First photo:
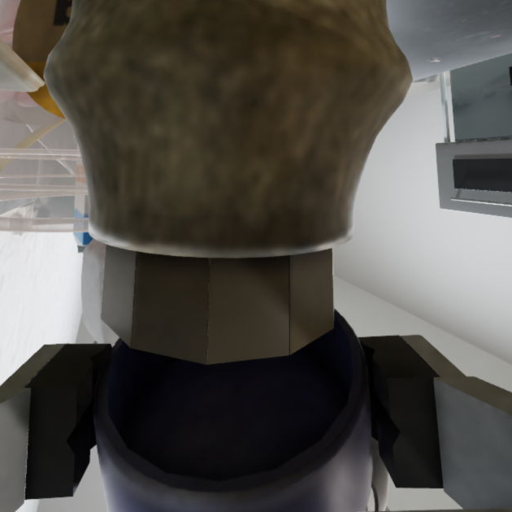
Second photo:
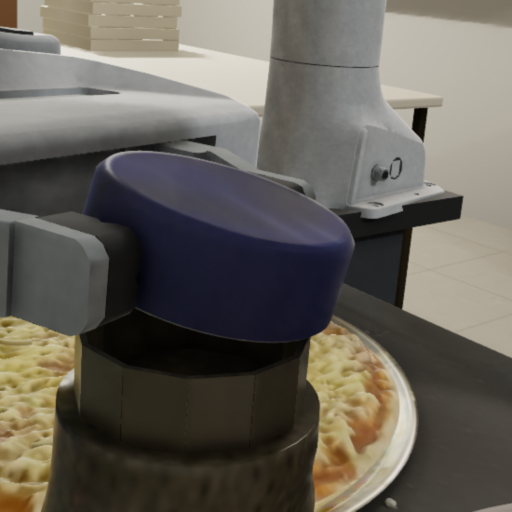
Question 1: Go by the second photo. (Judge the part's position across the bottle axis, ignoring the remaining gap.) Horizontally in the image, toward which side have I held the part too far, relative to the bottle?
The right.

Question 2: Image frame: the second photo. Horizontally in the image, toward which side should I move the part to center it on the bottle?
The left.

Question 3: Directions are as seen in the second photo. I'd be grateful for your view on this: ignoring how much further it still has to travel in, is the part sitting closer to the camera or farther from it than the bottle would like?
farther

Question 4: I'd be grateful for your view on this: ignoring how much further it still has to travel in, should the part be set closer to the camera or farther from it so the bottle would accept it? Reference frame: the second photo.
closer

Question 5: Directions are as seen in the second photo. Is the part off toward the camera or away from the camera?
away from the camera

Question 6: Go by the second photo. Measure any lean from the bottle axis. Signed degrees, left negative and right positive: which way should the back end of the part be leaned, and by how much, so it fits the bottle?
-13°

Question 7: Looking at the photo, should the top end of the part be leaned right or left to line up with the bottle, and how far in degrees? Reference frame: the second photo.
Left, 13°
